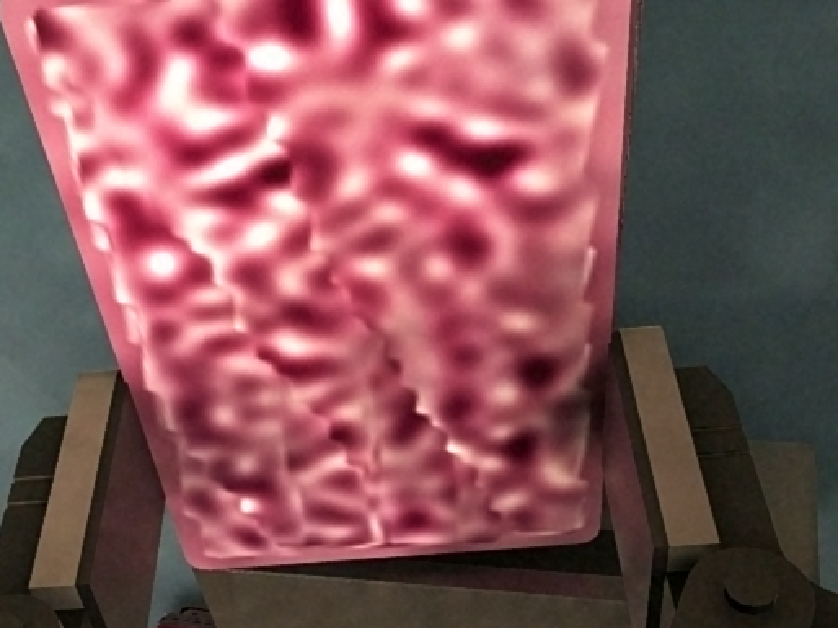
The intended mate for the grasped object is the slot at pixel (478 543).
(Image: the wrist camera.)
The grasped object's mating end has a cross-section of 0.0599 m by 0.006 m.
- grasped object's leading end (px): (390, 542)
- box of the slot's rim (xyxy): [270, 507, 698, 582]
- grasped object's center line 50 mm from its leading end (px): (358, 276)
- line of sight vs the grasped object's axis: 38.5 degrees
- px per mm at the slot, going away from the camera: 5.4
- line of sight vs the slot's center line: 37.6 degrees
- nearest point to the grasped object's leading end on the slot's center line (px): (476, 532)
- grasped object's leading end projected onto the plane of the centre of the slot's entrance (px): (392, 553)
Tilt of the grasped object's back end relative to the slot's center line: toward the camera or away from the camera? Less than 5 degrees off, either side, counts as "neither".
neither
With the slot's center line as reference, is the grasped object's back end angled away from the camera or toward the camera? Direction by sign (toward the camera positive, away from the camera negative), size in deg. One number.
-0.3
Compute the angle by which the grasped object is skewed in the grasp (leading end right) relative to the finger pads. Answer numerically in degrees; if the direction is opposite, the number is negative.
-0.6
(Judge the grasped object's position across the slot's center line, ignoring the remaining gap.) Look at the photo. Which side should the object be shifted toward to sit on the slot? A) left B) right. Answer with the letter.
B
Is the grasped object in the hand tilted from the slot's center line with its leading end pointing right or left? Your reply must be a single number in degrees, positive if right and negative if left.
-3.4
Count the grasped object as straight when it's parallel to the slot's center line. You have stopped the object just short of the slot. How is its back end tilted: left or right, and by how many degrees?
Right, 3.4°
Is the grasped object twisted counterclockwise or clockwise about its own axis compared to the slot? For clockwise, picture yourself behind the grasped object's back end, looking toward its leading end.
counterclockwise
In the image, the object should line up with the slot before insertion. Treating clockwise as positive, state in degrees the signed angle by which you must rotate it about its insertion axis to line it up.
+12.2°
